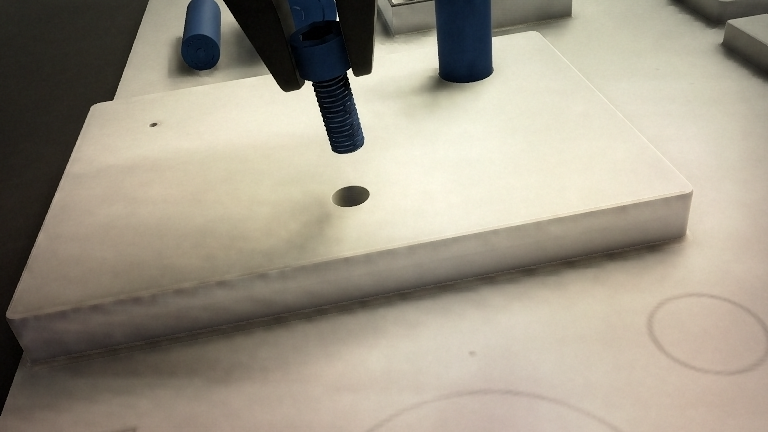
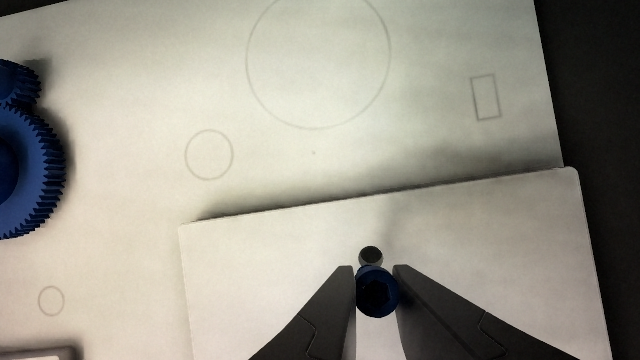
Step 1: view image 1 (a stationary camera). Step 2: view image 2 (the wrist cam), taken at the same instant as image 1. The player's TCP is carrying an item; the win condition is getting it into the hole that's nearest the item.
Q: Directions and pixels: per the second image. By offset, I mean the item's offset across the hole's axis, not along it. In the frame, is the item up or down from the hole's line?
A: It's down from the line in the frame.
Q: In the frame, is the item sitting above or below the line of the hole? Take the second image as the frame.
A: Below
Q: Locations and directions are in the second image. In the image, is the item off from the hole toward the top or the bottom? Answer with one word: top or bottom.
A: bottom
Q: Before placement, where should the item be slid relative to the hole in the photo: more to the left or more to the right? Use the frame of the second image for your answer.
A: It should be slid more to the right.
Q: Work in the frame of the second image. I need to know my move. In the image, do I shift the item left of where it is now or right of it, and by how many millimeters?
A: Right of it, 1.0 mm
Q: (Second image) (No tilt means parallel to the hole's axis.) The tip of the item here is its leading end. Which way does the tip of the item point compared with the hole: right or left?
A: Left
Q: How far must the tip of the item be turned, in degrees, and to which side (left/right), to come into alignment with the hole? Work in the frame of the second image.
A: 6 degrees, right
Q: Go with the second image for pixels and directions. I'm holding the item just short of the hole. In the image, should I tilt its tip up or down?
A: Up
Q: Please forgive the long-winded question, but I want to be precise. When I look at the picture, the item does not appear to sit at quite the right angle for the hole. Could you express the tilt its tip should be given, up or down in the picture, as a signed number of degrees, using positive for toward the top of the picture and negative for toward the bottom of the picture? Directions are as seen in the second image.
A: +4°
